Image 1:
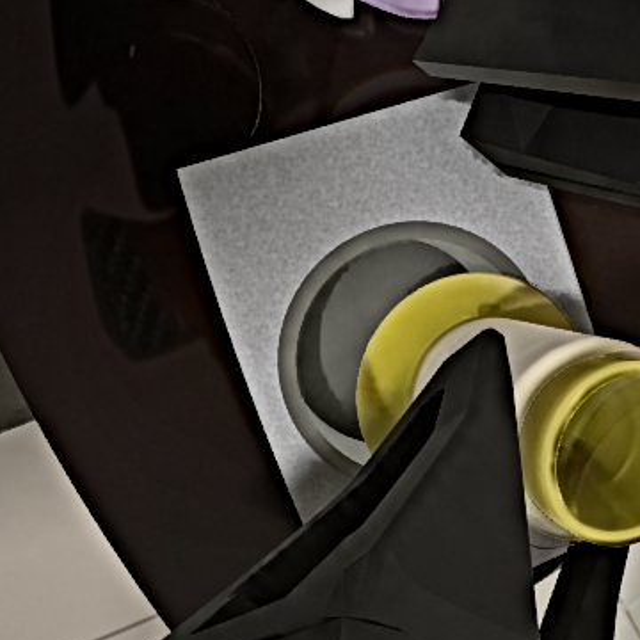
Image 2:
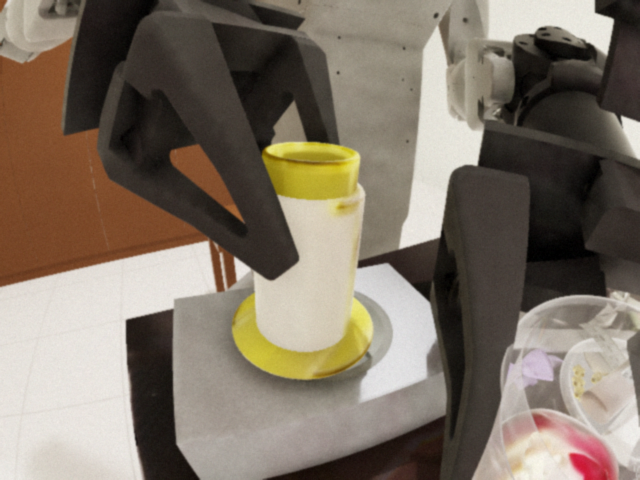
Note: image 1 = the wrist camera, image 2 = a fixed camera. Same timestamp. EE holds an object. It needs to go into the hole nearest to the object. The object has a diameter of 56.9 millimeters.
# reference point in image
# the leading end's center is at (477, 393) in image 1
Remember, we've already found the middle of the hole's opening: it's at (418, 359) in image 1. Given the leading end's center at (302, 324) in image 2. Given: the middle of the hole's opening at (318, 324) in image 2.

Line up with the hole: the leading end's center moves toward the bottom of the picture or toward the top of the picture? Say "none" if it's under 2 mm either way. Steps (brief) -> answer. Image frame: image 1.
Leading end at (477, 393), hole at (418, 359)
Gap along the axis ≈ 10.0 mm
Pushed straight in, it lands at (464, 385)
Its miss has a component of 27.9 px toward the bottom of the picture
Scale that way ≈ 4.01 px/mm
Offset = 27.9 / 4.01 = 7.0 mm
Answer: up
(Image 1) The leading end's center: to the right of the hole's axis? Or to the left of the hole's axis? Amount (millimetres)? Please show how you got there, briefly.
Leading end at (477, 393), hole at (418, 359)
Gap along the axis ≈ 10.0 mm
Pushed straight in, it lands at (464, 385)
Its miss has a component of 45.7 px right
Scale that way ≈ 4.02 px/mm
Offset = 45.7 / 4.02 = 11.4 mm
Answer: 11.4 mm right
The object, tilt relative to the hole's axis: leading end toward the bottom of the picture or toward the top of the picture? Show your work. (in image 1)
Leading end at (477, 393)
50 mm back along its center line: (575, 431)
If it were straight, that would be at (568, 446)
The difference has a component of 14.0 px toward the top of the picture
At about 5.41 px/mm, that's 14.0 / 5.41 = 2.6 mm
Its back end leans asin(2.6 / 50) = 3° that way, so its leading end points toward the bottom of the picture
Answer: down
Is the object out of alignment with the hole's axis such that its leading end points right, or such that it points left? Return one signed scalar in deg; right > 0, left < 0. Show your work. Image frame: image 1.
Leading end at (477, 393)
50 mm back along its center line: (575, 431)
If it were straight, that would be at (568, 446)
The difference has a component of 7.1 px right
At about 5.28 px/mm, that's 7.1 / 5.28 = 1.3 mm
Its back end leans asin(1.3 / 50) = 1° that way, so its leading end points left
Answer: -1
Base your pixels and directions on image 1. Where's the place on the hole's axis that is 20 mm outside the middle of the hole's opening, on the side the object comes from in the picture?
(441, 374)
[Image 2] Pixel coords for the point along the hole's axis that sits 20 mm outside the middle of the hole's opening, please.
(319, 288)
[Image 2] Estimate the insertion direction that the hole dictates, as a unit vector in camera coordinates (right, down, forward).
[-0.02, 0.90, 0.44]
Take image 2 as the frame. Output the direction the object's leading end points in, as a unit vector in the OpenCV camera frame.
[-0.07, 0.89, 0.46]
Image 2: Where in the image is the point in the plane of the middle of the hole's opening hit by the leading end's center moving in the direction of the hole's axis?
(303, 342)
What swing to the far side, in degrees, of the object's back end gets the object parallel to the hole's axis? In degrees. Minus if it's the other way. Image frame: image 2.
2
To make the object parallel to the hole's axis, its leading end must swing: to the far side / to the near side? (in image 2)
near side
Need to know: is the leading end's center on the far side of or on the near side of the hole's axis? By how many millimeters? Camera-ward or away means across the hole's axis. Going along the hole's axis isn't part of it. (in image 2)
11.4 mm to the near side
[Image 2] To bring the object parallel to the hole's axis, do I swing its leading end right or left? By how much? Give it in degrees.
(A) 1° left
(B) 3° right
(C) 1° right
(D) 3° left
B
